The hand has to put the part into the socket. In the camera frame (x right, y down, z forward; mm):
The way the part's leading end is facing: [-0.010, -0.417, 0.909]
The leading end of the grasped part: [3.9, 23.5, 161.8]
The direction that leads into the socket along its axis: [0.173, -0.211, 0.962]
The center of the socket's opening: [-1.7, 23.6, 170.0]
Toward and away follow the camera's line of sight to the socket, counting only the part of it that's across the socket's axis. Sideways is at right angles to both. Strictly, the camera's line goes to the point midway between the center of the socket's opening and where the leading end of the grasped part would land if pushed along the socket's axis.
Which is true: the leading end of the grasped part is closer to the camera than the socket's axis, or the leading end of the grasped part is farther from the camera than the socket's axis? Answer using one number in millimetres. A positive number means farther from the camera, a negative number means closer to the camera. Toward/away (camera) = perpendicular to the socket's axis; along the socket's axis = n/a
-4.6
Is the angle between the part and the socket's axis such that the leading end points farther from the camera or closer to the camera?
Closer
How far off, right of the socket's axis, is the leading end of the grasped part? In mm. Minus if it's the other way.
+5.5
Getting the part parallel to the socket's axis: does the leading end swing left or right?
Right
